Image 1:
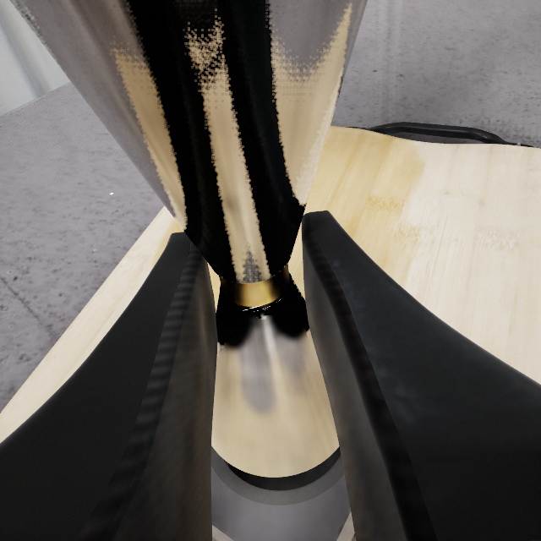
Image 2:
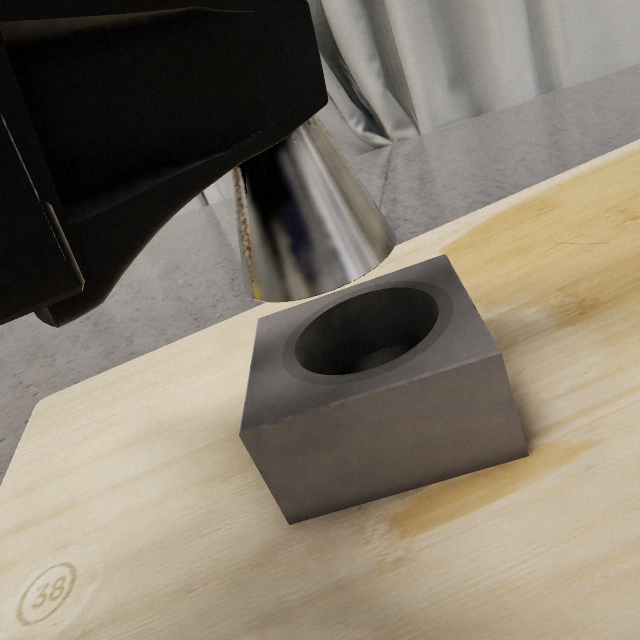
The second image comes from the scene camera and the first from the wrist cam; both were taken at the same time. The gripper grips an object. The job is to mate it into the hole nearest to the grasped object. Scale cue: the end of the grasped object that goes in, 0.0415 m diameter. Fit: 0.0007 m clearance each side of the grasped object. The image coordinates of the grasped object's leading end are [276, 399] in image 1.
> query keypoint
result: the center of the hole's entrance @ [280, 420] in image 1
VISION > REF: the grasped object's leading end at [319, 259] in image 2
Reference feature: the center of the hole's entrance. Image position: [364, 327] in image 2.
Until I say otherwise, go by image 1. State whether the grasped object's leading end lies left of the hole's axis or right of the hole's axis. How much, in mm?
0.2 mm right

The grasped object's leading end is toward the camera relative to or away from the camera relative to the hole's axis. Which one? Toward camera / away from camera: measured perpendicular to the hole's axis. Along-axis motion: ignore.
toward

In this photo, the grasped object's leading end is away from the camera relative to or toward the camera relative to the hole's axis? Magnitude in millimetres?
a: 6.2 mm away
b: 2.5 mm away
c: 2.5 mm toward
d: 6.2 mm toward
d

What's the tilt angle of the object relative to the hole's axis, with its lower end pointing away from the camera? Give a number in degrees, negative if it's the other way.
-1.1

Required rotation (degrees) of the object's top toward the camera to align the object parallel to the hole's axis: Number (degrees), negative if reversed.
1.1

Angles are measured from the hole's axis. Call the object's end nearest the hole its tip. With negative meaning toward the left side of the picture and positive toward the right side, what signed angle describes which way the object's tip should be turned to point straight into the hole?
+1.6°
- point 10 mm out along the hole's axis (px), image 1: [277, 406]
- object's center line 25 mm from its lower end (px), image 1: [267, 347]
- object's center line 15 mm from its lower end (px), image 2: [299, 206]
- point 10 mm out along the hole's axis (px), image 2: [353, 298]
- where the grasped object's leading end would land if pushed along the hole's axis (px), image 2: [351, 340]
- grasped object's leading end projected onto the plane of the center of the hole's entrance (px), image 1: [285, 438]
